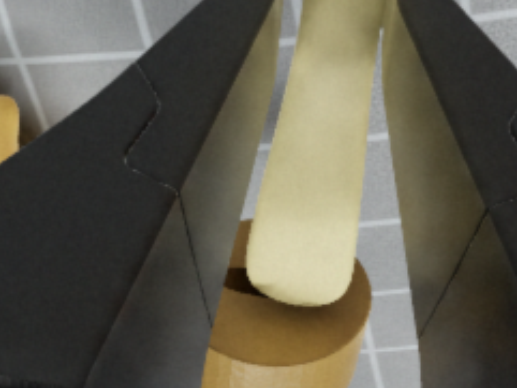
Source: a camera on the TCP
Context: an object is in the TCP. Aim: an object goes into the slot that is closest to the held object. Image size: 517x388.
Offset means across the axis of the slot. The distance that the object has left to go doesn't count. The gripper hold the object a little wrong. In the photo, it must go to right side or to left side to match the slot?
Left side

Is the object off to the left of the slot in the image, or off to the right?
It's off to the right.

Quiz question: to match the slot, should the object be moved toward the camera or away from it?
Away from it

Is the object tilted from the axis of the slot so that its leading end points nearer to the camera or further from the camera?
Further

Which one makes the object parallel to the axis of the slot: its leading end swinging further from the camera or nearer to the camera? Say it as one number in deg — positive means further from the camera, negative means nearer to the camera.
-8
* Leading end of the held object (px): [293, 300]
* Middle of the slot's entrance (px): [271, 285]
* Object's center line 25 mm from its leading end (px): [303, 238]
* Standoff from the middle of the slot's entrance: 2.7 mm
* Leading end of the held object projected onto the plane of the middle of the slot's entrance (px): [292, 307]
